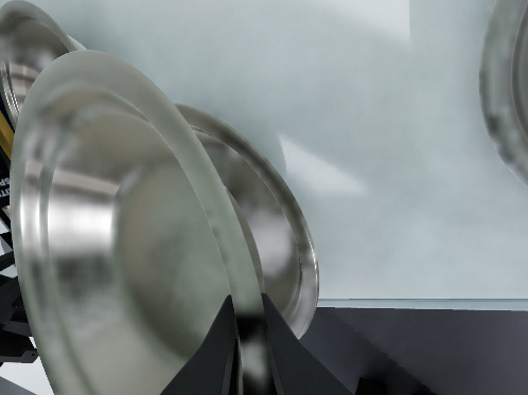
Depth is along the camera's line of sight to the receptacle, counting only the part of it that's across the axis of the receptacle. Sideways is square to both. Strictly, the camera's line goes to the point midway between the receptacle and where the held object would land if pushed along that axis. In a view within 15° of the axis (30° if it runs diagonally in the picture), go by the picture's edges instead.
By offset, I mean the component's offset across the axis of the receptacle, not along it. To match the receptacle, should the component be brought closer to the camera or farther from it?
Farther

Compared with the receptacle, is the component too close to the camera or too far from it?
Too close

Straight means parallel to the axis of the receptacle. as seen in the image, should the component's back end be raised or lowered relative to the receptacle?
it should be lowered.

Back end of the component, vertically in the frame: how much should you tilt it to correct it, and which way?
16°, down

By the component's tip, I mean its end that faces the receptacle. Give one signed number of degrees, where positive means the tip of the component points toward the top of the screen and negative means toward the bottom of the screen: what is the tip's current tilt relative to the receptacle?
-16
